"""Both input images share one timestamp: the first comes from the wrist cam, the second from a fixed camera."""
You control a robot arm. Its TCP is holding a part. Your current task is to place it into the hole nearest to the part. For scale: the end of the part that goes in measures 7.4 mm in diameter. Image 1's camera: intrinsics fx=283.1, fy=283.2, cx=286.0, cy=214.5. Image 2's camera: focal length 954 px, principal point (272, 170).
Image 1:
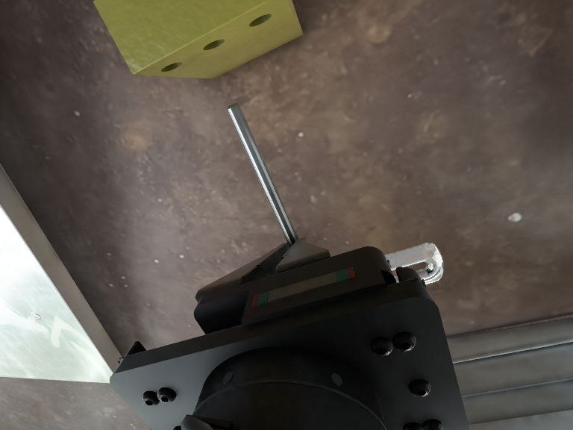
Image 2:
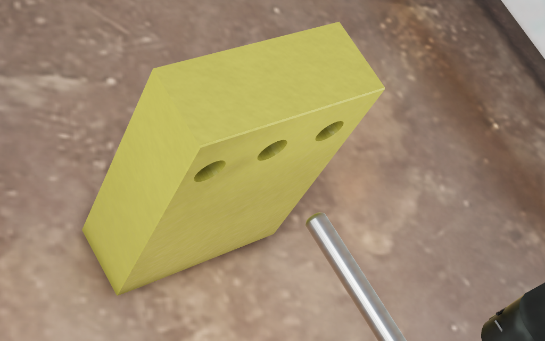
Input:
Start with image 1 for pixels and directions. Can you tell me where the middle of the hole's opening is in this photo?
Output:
(213, 44)
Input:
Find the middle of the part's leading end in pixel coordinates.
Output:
(231, 104)
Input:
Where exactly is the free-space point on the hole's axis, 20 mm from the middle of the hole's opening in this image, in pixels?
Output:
(231, 86)
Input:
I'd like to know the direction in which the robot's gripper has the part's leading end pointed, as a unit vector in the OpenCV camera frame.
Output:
[-0.38, -0.86, -0.35]
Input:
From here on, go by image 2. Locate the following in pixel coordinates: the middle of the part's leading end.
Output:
(313, 217)
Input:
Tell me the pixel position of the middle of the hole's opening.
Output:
(272, 150)
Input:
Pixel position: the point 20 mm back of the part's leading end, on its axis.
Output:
(347, 269)
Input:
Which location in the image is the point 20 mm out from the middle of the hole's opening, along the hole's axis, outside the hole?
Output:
(303, 199)
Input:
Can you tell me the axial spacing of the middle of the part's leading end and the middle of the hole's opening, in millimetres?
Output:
28.0
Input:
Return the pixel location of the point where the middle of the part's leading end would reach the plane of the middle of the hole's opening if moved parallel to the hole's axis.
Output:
(269, 146)
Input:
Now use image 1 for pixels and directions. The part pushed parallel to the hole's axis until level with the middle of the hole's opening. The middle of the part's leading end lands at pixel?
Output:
(206, 46)
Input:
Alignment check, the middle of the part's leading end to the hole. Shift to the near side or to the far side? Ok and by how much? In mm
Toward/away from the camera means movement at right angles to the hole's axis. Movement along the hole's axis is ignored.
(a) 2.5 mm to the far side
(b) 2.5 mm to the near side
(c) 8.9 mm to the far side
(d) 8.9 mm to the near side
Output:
a
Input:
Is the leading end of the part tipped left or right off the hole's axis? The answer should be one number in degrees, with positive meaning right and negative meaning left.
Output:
-1
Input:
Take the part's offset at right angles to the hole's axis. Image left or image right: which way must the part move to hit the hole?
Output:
Image right
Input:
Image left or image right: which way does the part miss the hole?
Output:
Image left
